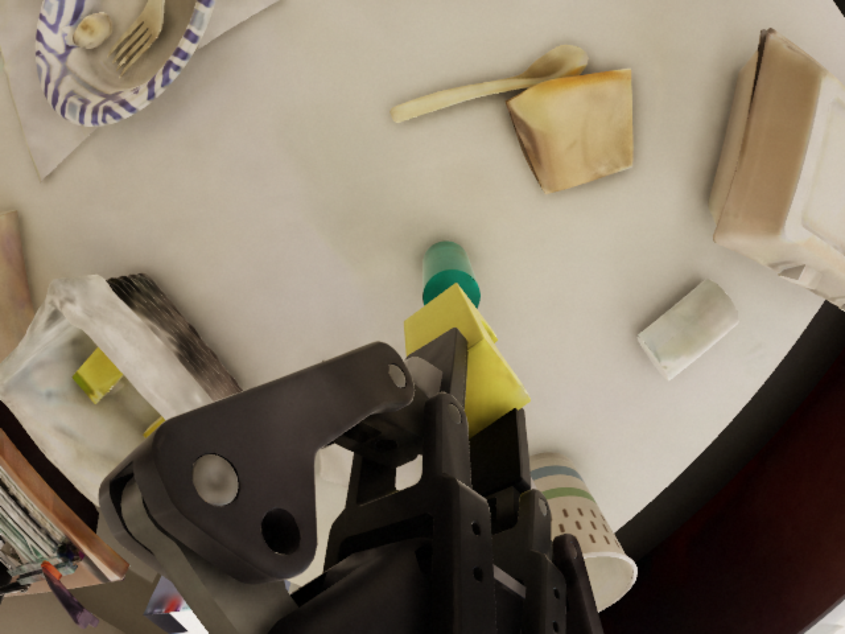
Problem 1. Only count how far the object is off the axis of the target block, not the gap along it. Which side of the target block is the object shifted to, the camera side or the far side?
The far side, 5.5 mm.
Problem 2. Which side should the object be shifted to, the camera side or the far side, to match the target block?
The camera side, 5.5 mm.
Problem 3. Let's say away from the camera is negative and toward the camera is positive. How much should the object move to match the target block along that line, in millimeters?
+5.5 mm
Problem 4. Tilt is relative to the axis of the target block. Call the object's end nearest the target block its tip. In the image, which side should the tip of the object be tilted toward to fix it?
Right
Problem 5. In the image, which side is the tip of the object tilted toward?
Left
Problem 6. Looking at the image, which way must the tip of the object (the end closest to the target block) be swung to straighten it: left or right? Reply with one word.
right
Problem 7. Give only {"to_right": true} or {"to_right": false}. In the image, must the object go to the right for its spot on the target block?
{"to_right": true}
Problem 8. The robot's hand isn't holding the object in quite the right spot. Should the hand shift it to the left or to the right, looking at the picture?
It should shift it to the right.
